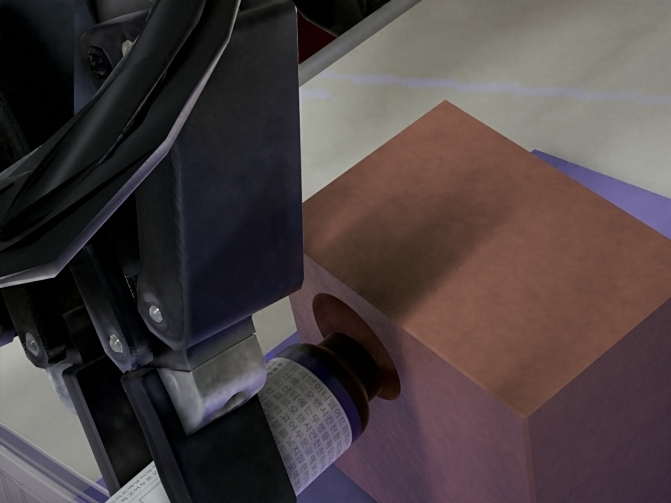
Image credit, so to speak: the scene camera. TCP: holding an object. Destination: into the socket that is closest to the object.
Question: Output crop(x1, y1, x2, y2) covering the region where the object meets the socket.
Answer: crop(220, 250, 450, 480)
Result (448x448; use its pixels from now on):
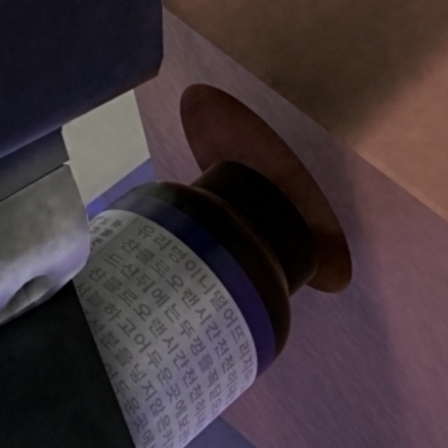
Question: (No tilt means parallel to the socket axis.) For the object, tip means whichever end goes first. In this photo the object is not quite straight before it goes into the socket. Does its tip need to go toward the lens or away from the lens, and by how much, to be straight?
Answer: Toward the lens, 7.5°
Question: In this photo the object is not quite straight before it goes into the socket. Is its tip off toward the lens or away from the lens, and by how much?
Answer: Away from the lens, 7.5°
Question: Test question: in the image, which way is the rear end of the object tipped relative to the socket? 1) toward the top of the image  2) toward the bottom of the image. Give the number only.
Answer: 2
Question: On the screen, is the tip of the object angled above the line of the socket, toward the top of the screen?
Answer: Yes
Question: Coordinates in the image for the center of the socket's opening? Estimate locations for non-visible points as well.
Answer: [264, 189]
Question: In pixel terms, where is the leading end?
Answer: [261, 221]
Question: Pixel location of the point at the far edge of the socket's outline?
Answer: [231, 215]
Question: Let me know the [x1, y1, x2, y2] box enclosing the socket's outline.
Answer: [179, 83, 351, 293]
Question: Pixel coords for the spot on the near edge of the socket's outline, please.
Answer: [300, 160]
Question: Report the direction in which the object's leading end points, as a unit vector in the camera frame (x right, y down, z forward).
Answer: [0.67, -0.56, 0.49]
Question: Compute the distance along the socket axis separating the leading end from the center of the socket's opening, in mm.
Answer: 2 mm
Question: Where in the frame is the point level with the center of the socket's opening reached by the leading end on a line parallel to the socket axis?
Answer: [278, 208]
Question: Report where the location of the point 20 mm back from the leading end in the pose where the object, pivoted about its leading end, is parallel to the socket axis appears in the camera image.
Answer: [119, 332]
